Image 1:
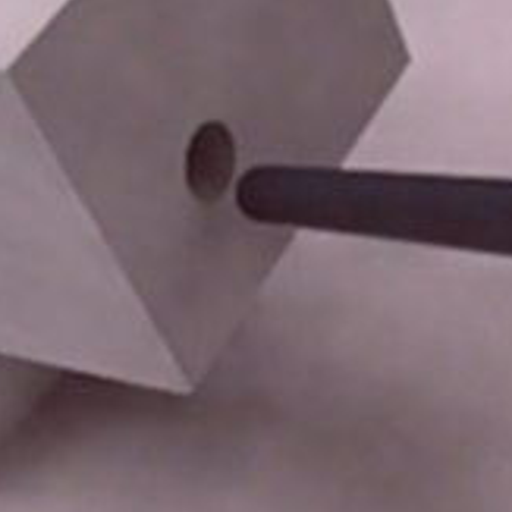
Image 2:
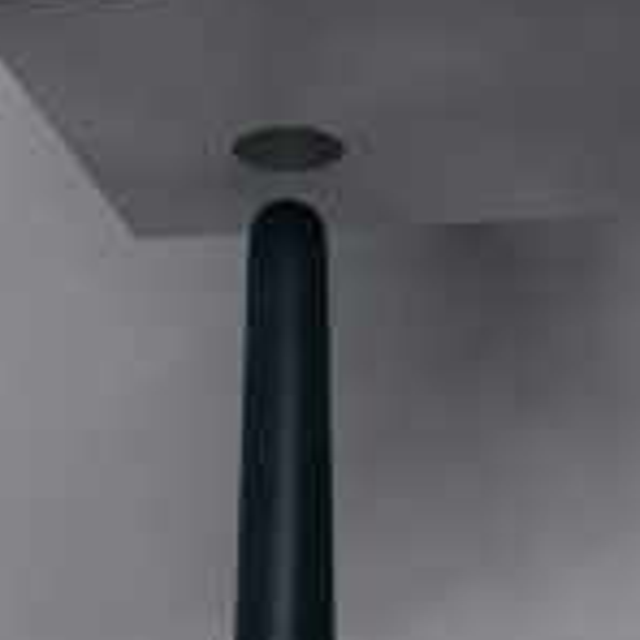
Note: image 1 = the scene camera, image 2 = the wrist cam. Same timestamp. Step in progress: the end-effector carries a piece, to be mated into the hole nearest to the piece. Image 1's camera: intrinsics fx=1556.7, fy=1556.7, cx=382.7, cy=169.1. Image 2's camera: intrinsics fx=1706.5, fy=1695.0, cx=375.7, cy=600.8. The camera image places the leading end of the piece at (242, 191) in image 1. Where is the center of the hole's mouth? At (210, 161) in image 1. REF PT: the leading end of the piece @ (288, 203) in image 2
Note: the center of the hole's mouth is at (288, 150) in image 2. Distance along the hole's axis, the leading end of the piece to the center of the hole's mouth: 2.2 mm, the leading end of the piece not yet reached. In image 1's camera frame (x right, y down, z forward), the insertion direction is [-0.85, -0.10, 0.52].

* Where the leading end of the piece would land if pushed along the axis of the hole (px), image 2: (288, 167)
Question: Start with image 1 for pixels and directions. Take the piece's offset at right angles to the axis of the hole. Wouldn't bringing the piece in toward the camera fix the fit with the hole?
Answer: Yes
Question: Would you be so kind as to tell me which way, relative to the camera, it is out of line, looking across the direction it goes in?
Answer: Away from the camera
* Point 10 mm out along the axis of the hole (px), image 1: (321, 175)
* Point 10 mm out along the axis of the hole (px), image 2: (288, 324)
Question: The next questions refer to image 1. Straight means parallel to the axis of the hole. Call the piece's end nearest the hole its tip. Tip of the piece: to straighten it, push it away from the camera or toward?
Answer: Toward
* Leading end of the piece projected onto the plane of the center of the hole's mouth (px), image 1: (219, 188)
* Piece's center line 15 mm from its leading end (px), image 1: (411, 208)
